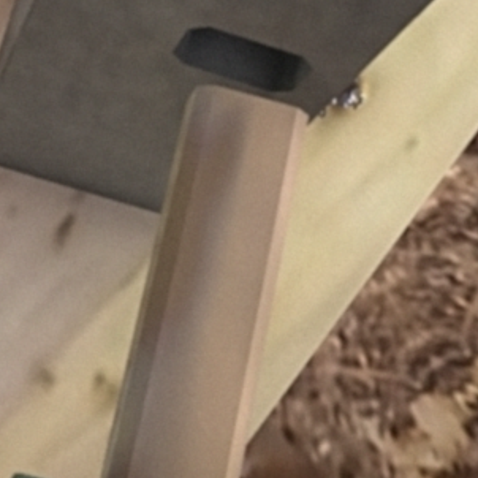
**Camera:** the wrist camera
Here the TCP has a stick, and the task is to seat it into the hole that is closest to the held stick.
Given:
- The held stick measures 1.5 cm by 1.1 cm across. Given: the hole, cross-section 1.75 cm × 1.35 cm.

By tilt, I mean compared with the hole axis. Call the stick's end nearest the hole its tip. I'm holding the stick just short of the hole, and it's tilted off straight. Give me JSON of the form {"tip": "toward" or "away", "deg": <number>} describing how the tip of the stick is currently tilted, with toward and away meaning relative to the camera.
{"tip": "toward", "deg": 5}
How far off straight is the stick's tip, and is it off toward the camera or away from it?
5°, toward the camera
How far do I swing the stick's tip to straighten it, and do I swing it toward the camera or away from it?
5°, away from the camera
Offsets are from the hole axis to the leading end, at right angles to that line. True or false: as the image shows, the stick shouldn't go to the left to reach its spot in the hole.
False
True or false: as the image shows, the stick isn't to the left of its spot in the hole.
True
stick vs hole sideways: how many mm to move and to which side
2.1 mm, left
